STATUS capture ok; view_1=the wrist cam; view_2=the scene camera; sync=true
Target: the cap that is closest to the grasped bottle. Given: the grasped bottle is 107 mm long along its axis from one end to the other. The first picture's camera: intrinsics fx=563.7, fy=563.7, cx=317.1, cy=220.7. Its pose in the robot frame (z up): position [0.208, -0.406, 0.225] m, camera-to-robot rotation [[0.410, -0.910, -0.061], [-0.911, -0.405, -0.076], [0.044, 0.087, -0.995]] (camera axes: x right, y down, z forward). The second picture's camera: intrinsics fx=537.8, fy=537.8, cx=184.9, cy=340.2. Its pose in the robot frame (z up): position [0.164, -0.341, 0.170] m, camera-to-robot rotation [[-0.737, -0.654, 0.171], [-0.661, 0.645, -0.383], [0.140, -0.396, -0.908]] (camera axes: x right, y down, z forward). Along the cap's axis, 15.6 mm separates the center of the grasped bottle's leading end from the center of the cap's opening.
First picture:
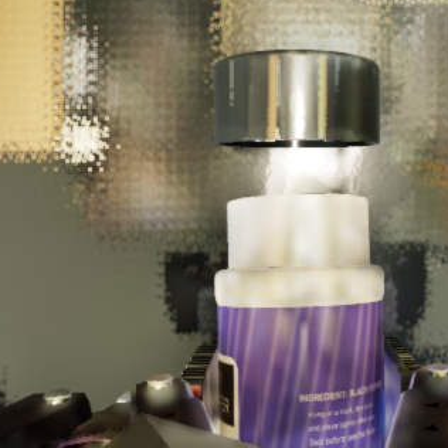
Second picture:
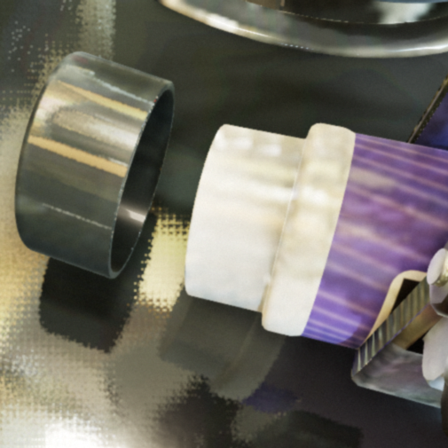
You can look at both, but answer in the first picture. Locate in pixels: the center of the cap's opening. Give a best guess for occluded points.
[297, 144]
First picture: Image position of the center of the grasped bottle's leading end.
[297, 201]
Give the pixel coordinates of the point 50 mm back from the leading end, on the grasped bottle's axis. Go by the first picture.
[302, 387]
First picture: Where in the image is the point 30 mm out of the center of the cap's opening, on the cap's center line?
[297, 254]
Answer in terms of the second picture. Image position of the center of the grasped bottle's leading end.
[207, 212]
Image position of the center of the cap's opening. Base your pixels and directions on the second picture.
[142, 185]
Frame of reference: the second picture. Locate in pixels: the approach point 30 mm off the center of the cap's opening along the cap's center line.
[268, 229]
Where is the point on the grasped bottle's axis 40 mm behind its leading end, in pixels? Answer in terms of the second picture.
[384, 252]
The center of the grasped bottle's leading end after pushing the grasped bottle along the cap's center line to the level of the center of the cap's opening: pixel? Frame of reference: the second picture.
[142, 190]
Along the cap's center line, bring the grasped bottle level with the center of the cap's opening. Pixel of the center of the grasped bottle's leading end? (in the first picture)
[297, 144]
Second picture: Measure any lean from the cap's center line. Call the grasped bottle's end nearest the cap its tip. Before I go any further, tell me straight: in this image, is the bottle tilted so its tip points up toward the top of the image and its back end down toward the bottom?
No
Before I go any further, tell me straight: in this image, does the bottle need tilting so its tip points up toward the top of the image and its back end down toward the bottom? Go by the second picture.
Yes
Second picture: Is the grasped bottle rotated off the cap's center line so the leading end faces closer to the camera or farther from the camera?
Farther
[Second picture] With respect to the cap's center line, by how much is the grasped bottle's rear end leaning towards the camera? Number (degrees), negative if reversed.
7
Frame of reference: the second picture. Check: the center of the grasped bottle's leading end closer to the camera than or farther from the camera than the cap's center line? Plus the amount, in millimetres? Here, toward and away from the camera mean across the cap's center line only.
Farther, 1 mm
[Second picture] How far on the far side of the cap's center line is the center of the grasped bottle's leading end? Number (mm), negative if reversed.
1
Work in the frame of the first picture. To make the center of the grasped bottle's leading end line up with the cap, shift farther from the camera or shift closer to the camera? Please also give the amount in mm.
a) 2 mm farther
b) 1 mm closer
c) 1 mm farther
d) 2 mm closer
d
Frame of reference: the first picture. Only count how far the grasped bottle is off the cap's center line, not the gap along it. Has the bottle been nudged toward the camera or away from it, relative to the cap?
Away from it
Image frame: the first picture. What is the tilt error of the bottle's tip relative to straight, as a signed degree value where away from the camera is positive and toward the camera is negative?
+9°
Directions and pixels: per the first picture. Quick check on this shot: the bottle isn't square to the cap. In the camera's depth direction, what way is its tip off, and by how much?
Away from the camera, 9°
